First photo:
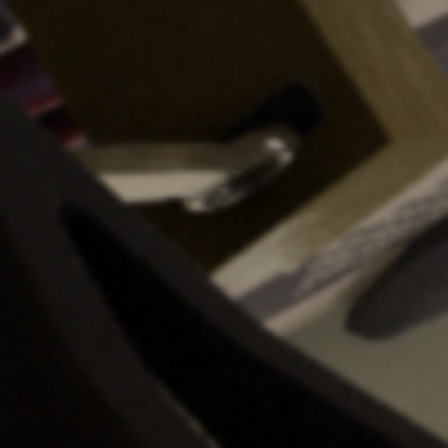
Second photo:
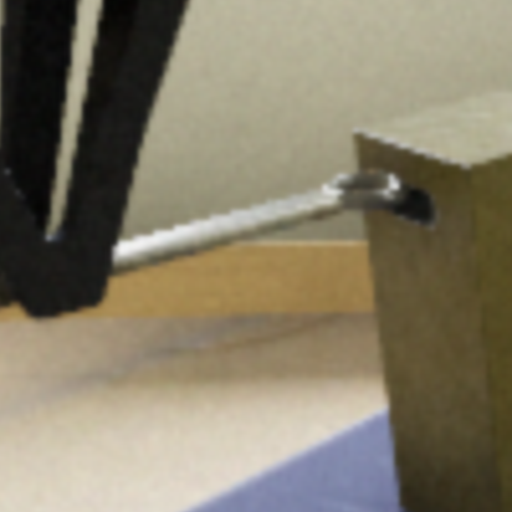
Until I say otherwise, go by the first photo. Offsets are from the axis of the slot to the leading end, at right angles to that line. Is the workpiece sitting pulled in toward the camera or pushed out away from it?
Pulled in toward the camera, 2 mm.

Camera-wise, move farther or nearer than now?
Farther

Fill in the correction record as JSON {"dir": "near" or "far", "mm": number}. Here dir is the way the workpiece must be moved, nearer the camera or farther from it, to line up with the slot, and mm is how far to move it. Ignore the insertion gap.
{"dir": "far", "mm": 2}

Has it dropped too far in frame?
Yes

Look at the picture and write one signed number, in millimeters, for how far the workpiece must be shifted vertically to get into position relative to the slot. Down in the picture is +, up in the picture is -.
-4 mm
